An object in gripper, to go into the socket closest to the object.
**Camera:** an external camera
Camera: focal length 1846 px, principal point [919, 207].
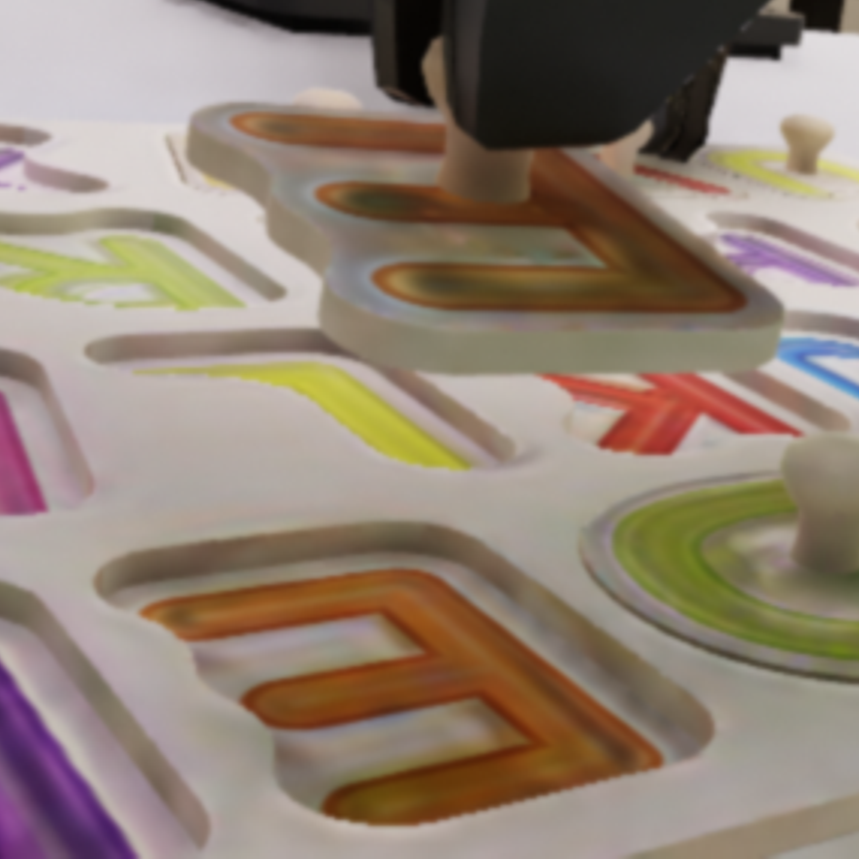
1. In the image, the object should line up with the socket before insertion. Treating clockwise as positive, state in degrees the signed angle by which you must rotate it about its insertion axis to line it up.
-8°
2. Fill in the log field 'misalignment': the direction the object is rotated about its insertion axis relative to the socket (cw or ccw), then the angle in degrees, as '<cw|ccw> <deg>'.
cw 8
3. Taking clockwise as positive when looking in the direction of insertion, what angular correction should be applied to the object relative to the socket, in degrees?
-8°
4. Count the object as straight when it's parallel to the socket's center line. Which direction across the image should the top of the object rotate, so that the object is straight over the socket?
Left
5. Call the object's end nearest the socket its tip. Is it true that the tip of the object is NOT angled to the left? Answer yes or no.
no
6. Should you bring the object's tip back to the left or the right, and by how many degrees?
The right, 3°
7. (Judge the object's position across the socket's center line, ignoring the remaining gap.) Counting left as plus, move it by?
1.3 mm
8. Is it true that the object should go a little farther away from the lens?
Yes
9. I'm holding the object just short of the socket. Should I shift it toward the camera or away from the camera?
I should shift it away from the camera.
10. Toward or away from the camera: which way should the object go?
Away from the camera
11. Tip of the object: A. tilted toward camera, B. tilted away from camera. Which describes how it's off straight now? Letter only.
B
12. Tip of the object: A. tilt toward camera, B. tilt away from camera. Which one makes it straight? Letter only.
A
